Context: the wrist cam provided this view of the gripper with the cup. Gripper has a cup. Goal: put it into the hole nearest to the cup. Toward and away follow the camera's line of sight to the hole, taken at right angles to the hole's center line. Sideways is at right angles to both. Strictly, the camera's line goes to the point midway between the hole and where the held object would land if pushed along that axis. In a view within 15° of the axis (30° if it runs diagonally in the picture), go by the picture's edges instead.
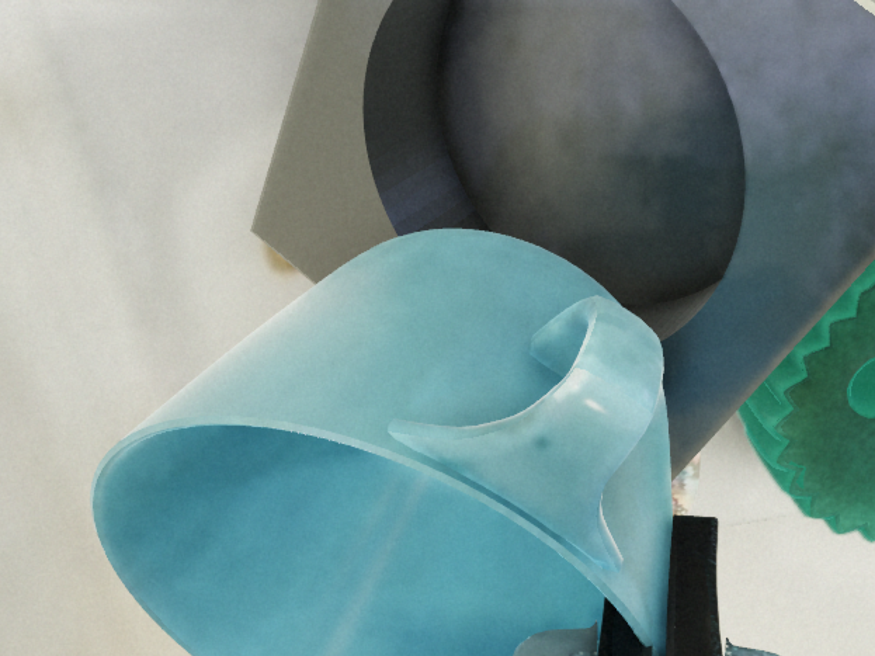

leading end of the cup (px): (499, 359)
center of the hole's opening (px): (537, 166)
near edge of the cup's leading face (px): (608, 283)
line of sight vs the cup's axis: 48.1°
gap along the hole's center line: 14 mm
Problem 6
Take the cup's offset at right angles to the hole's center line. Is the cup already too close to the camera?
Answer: No
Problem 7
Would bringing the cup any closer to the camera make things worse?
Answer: No
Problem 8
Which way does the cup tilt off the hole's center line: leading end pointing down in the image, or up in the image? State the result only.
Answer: up
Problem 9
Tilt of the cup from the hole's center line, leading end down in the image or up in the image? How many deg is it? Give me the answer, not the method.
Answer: up, 16.4°
